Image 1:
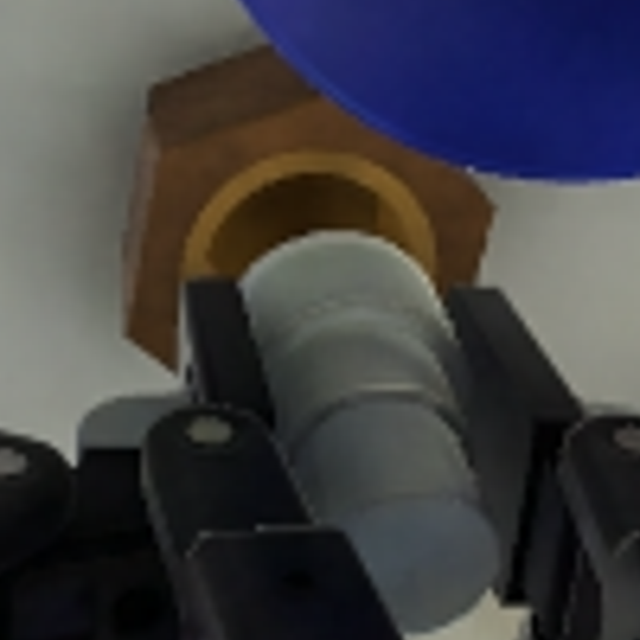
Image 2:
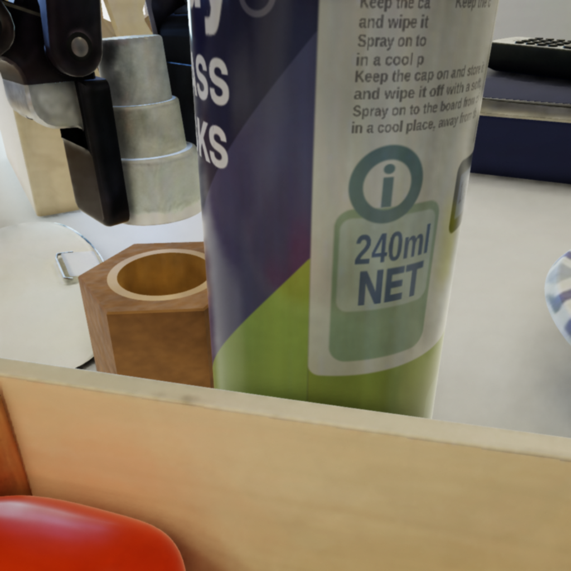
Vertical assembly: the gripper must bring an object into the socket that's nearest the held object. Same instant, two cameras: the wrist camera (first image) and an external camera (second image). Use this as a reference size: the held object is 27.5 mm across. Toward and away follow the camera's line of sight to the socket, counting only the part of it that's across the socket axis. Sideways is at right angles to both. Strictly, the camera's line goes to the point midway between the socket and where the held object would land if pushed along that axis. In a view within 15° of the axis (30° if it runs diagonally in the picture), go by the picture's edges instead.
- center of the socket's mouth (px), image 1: x=309, y=275
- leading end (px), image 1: x=329, y=333
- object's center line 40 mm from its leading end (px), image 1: x=391, y=520
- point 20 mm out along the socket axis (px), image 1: x=330, y=334
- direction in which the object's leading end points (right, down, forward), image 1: [-0.07, -0.45, 0.89]
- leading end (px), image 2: x=159, y=209
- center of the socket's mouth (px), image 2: x=164, y=272
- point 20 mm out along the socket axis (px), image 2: x=157, y=212
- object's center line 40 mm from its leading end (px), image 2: x=135, y=65
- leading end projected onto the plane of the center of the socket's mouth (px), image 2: x=166, y=272
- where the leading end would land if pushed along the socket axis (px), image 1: x=307, y=272
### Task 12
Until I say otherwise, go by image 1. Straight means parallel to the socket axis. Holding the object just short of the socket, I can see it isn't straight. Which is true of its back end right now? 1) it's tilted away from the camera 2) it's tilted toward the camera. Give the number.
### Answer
1
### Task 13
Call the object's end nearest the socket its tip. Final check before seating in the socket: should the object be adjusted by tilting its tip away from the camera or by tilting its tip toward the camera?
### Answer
It should be adjusted by tilting its tip 4° away from the camera.
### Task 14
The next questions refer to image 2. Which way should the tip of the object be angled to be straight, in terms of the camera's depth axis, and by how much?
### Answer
Away from the camera, 3°
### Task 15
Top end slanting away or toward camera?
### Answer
away
